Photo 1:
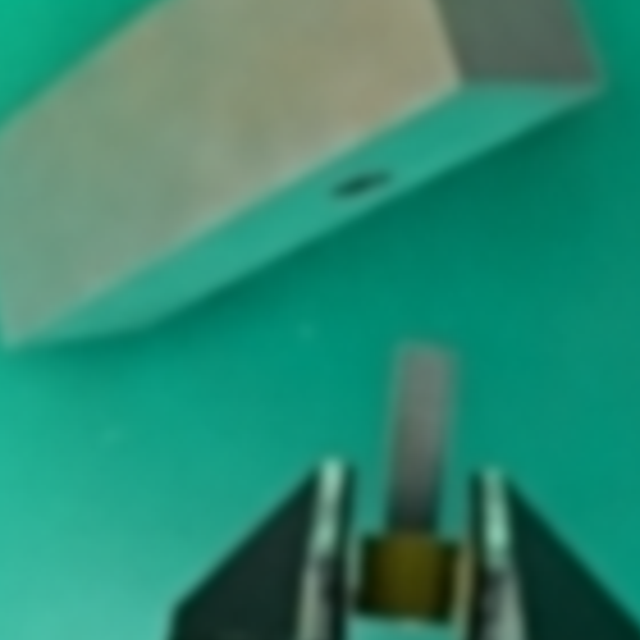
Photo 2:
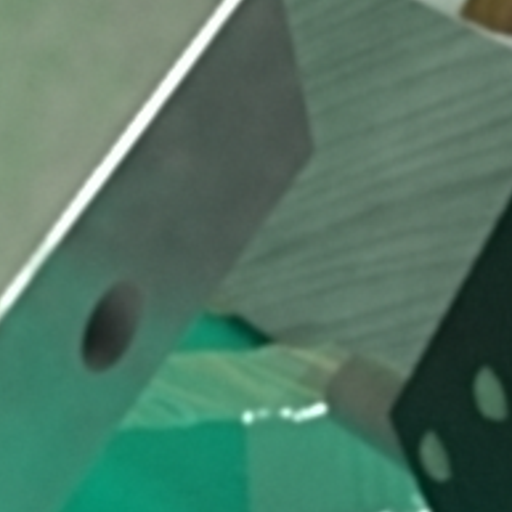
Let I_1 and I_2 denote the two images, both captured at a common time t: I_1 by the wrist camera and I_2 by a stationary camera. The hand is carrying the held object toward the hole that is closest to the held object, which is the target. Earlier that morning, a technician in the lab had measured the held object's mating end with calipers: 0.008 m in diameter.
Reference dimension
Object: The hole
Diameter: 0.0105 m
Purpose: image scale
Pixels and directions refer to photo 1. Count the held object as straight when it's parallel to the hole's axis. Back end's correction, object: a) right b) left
a
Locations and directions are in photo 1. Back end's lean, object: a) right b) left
b
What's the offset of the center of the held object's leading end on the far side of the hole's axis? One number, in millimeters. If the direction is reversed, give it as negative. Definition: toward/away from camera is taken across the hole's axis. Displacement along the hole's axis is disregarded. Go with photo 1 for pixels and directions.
-5.0
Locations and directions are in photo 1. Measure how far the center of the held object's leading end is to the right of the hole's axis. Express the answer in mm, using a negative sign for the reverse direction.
2.3
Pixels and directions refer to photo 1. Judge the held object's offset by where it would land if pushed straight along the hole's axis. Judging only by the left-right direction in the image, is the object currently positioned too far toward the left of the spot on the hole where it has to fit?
No
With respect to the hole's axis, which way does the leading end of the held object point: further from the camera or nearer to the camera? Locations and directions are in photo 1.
further
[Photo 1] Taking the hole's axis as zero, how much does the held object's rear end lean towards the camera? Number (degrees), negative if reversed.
6
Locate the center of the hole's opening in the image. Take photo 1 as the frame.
(359, 185)
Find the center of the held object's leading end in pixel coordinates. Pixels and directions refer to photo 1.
(427, 350)
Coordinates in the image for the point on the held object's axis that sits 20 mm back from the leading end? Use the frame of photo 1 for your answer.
(414, 491)
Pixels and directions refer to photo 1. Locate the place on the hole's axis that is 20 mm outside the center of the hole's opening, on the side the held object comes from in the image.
(399, 313)
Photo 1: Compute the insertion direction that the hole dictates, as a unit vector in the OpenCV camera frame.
[-0.30, -0.95, 0.10]
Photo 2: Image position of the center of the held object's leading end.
(353, 388)
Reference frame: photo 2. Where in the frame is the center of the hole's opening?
(112, 326)
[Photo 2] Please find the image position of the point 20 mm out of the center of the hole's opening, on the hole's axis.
(272, 409)
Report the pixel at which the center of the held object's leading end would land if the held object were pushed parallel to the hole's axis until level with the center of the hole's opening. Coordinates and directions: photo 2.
(134, 277)
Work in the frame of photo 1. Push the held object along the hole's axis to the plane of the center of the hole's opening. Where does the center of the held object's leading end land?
(372, 173)
